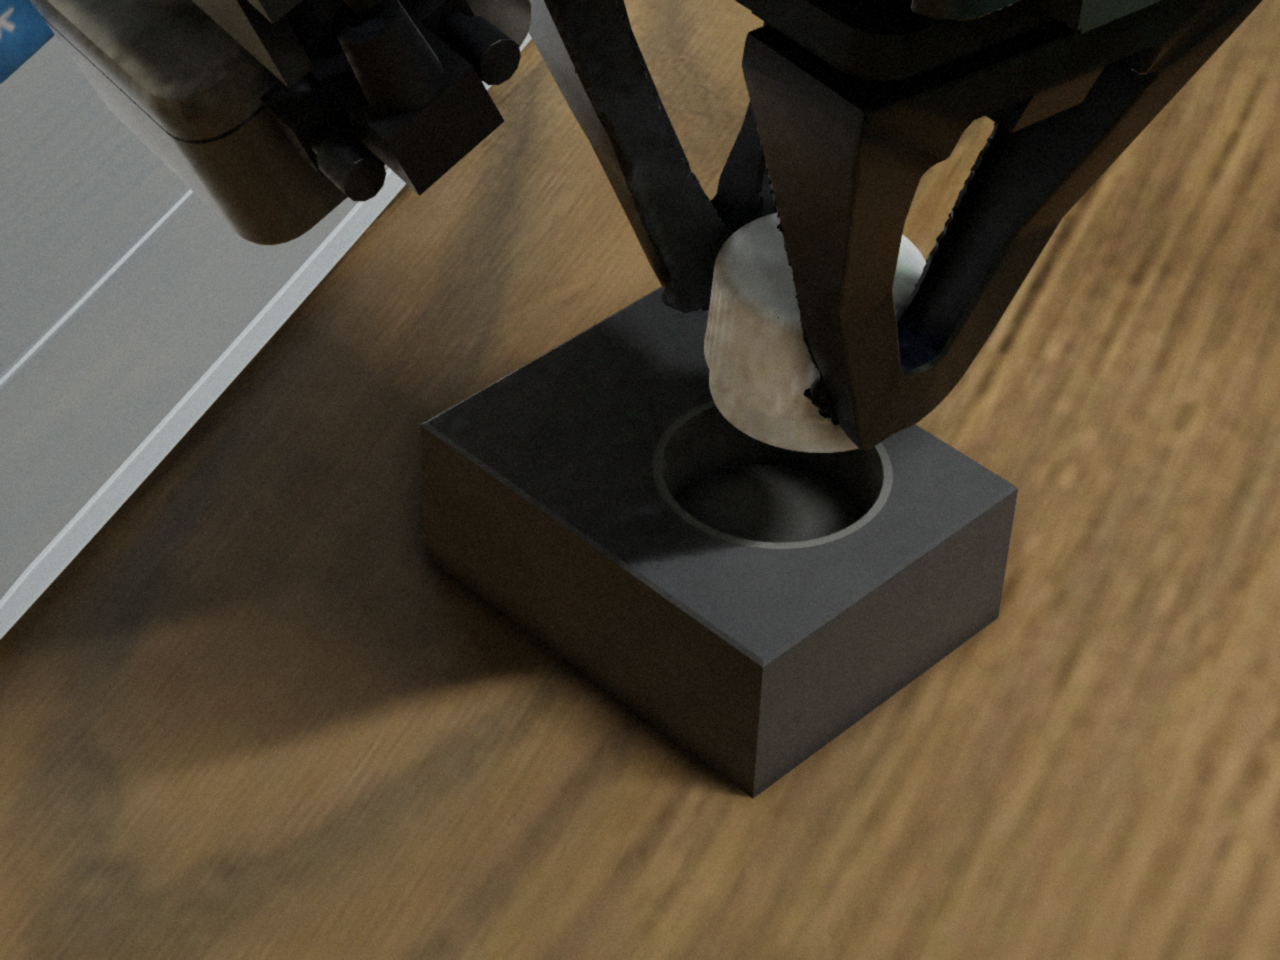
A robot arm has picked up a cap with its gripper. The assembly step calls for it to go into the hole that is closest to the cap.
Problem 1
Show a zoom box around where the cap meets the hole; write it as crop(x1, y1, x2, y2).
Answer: crop(440, 160, 970, 690)
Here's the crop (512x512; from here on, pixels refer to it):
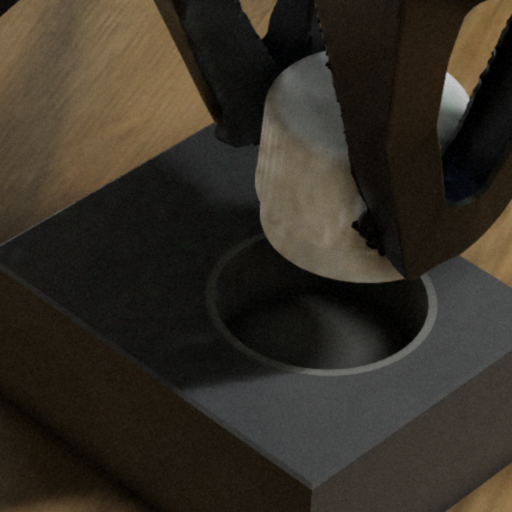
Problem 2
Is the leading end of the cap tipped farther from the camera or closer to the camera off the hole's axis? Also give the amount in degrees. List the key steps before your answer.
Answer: Leading end at (359,220)
10 mm back along its center line: (364,165)
If it were straight, that would be at (364,165)
The difference has a component of 0.4 px farther from the camera
At about 4.29 px/mm, that's 0.4 / 4.29 = 0.1 mm
Its top leans asin(0.1 / 10) = 1° that way, so its leading end points closer to the camera
=> 1° closer
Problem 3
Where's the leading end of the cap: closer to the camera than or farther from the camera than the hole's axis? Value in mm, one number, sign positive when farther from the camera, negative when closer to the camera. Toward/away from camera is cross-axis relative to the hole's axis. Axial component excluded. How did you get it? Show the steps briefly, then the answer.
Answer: Leading end at (359,220), hole at (321,297)
Gap along the axis ≈ 12.5 mm
Pushed straight in, it lands at (354,286)
Its miss has a component of 13.5 px farther from the camera
Scale that way ≈ 4.39 px/mm
Offset = 13.5 / 4.39 = 3.1 mm
=> 3.1
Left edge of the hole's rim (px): (214,289)
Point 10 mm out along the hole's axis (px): (325,244)
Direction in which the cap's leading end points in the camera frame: [-0.03, 0.76, 0.64]
